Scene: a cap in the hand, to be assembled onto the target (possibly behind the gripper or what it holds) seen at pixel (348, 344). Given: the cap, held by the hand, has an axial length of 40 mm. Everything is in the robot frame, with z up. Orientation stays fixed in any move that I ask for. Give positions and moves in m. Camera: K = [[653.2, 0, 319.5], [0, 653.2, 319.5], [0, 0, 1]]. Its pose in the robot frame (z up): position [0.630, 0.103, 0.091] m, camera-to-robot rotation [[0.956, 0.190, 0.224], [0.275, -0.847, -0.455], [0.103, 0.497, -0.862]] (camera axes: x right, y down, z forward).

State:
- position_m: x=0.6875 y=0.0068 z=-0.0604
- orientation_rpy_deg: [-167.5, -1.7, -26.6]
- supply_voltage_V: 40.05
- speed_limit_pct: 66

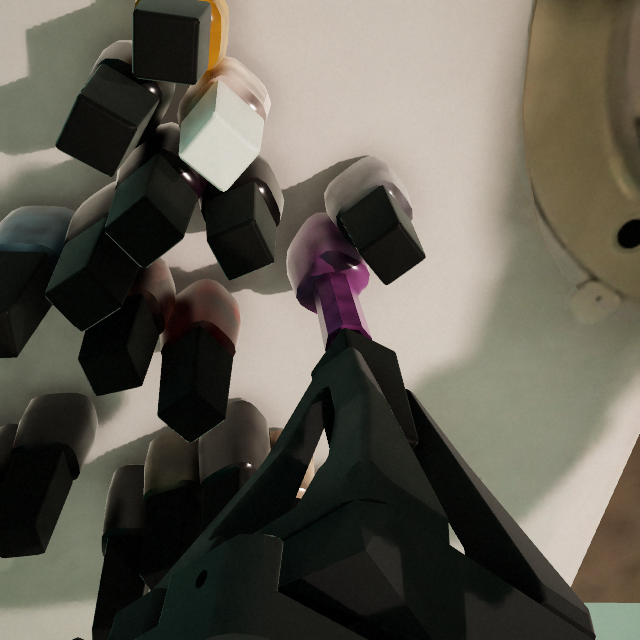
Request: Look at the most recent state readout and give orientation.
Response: [-167.5, -1.7, -26.6]

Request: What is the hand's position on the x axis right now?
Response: 0.6875 m

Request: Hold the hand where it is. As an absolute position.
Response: x=0.6875 y=0.0068 z=-0.0604
